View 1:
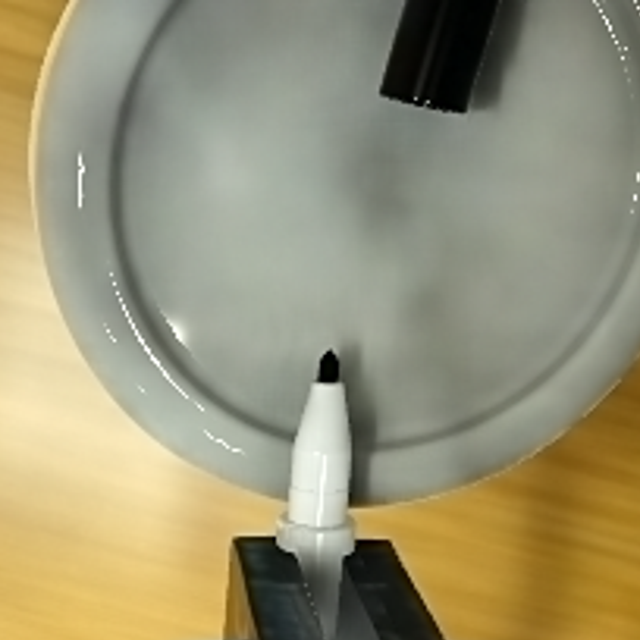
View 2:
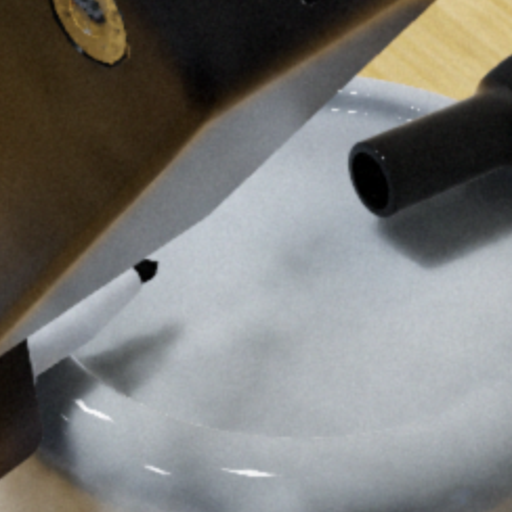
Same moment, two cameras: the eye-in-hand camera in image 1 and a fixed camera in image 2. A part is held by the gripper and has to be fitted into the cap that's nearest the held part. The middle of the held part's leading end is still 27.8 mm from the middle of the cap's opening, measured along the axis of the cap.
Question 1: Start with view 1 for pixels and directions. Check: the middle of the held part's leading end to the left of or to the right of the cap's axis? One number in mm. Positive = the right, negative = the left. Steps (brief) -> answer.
Leading end at (330, 348), cap at (421, 105)
Gap along the axis ≈ 27.8 mm
Pushed straight in, it lands at (400, 101)
Its miss has a component of 21.3 px to the left
Scale that way ≈ 9.15 px/mm
Offset = 21.3 / 9.15 = 2.3 mm
Answer: -2.3
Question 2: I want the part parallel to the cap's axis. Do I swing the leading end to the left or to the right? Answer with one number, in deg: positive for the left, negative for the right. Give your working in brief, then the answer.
Leading end at (330, 348)
20 mm back along its center line: (317, 510)
If it were straight, that would be at (285, 506)
The difference has a component of 32.2 px to the right
At about 8.13 px/mm, that's 32.2 / 8.13 = 4.0 mm
Its back end leans asin(4.0 / 20) = 12° that way, so its leading end points to the left
Answer: -12
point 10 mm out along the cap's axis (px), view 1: (394, 198)
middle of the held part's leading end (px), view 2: (158, 262)
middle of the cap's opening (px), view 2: (370, 181)
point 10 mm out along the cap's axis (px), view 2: (301, 210)
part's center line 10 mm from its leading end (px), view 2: (89, 303)
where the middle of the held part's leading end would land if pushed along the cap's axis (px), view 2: (359, 177)
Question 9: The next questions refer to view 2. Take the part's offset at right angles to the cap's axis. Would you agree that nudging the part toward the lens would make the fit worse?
No
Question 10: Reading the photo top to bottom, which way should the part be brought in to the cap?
Toward the bottom
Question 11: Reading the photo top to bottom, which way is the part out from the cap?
Toward the top
